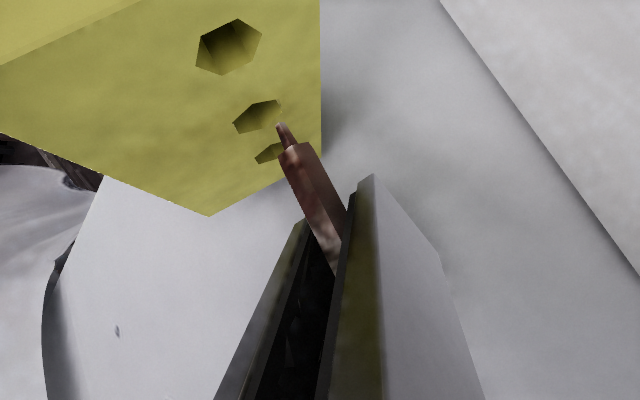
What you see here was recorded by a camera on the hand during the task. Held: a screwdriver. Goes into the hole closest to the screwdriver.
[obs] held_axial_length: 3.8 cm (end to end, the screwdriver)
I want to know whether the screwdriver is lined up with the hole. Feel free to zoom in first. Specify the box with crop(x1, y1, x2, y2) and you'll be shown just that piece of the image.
crop(170, 80, 380, 290)
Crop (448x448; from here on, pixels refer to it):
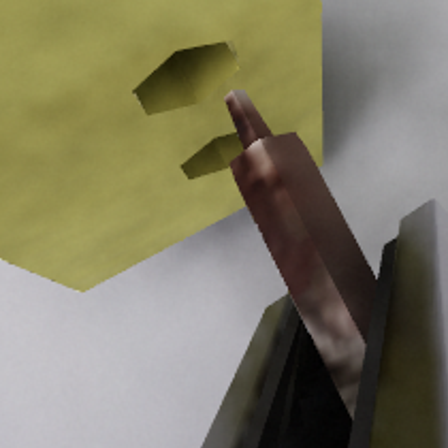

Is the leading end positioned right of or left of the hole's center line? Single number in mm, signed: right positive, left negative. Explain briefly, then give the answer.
Leading end at (234, 96), hole at (188, 79)
Gap along the axis ≈ 1.9 mm
Pushed straight in, it lands at (225, 80)
Its miss has a component of 31.5 px right
Scale that way ≈ 10.53 px/mm
Offset = 31.5 / 10.53 = 3.0 mm
Answer: 3.0

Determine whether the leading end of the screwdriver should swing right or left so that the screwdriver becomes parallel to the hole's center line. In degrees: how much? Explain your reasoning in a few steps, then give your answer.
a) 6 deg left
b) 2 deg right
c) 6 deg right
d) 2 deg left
Leading end at (234, 96)
20 mm back along its center line: (325, 274)
If it were straight, that would be at (334, 273)
The difference has a component of 9.1 px left
At about 10.95 px/mm, that's 9.1 / 10.95 = 0.8 mm
Its rear end leans asin(0.8 / 20) = 2° that way, so its leading end points right
Answer: d

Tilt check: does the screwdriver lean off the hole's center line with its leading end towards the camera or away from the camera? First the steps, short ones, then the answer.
If it were straight, the screwdriver would be seen about 66° from end-on
It's seen about 61° from end-on
Its rear end leans 66 - 61 = 5° towards the camera, so its leading end points away from the camera
Answer: away

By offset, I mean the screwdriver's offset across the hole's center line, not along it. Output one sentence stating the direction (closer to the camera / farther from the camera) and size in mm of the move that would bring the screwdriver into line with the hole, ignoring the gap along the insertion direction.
Move it 3.9 mm closer to the camera.

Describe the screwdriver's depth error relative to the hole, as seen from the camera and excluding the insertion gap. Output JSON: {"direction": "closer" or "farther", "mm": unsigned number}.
{"direction": "farther", "mm": 3.9}
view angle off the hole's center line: 63 deg
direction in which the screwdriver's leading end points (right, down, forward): [-0.44, -0.86, 0.25]
